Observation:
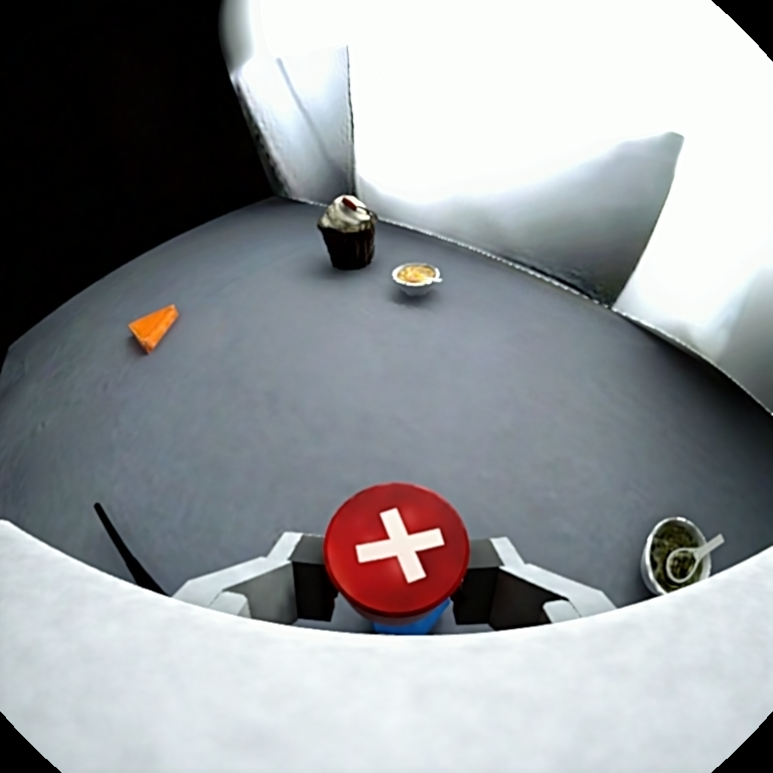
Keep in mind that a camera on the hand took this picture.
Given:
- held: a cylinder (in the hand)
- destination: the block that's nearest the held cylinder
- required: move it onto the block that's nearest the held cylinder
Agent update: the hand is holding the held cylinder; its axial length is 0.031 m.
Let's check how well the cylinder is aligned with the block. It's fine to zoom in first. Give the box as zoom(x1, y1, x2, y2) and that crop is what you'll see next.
zoom(310, 490, 490, 670)
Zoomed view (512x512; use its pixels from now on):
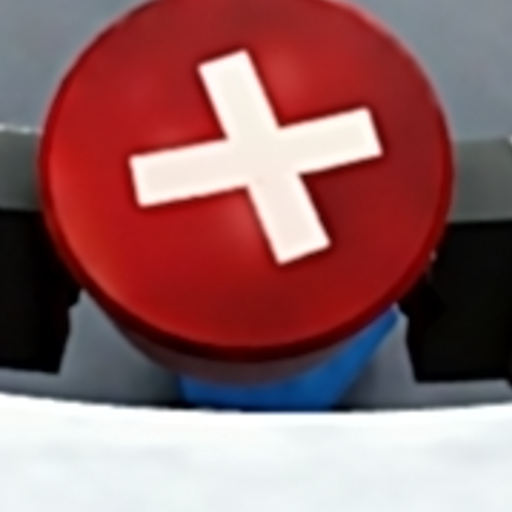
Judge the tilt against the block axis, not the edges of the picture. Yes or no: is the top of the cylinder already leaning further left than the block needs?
no
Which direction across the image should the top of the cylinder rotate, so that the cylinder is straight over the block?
Left
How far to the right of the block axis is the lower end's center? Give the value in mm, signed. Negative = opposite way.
-2.2
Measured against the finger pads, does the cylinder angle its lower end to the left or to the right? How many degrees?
0 deg
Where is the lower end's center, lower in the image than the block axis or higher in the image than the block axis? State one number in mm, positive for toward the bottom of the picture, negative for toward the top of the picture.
-2.6
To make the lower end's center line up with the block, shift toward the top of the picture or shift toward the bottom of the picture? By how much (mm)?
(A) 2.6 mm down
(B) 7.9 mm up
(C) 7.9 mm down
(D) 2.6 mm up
A
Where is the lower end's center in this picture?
(240,241)
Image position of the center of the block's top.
(269,304)
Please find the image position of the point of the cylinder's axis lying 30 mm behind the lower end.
(246,158)
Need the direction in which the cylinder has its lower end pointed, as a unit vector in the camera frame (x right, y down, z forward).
[0.00, 0.68, 0.73]
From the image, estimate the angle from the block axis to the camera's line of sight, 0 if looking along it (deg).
8 deg
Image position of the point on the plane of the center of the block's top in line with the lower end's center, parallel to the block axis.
(251,286)
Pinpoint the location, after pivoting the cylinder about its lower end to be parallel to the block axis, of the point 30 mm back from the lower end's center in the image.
(219,158)
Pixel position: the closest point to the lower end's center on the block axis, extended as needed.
(263,265)
